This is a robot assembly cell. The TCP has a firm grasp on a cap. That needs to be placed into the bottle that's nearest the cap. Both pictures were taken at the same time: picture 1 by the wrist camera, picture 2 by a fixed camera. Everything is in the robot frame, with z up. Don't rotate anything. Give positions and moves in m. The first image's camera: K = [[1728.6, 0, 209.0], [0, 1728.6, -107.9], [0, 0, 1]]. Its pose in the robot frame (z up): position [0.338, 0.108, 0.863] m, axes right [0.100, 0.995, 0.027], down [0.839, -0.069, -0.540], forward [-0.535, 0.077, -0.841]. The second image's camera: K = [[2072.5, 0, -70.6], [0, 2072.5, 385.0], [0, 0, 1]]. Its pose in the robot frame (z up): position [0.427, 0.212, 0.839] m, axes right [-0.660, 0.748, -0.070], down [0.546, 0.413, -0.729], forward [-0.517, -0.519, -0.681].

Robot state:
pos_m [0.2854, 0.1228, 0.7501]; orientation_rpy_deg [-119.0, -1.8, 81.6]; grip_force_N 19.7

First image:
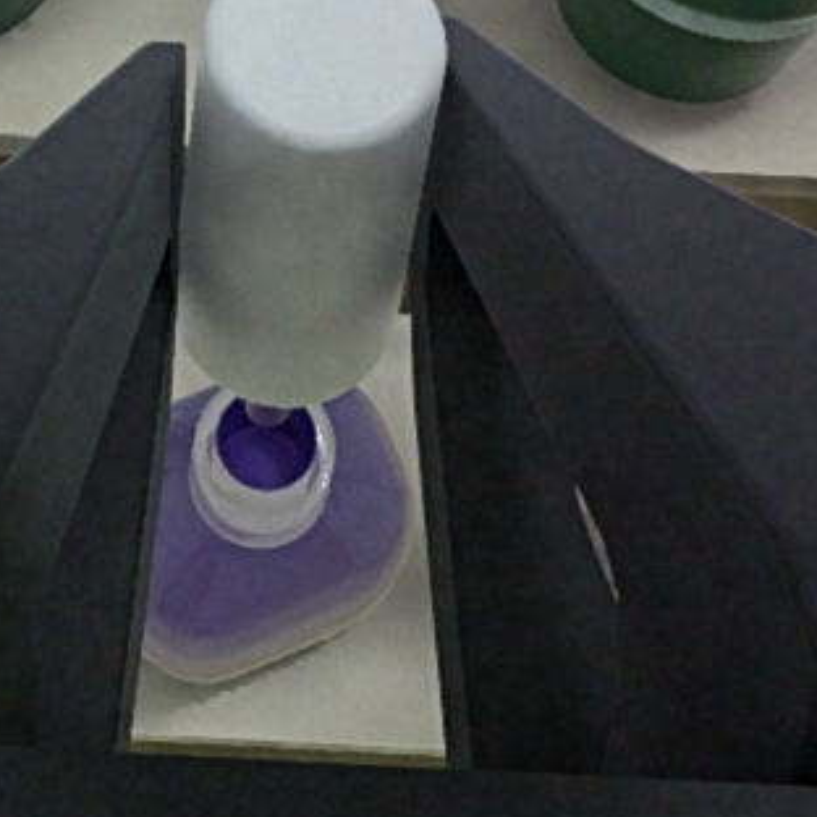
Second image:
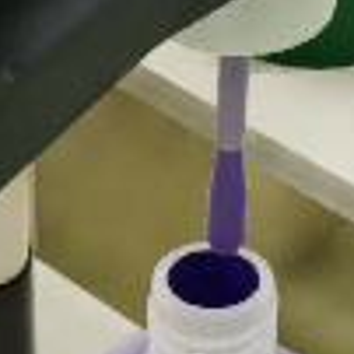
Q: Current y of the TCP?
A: 0.1228

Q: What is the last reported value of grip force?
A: 19.7 N

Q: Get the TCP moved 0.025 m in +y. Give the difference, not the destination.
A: [0.0000, 0.0250, 0.0000]
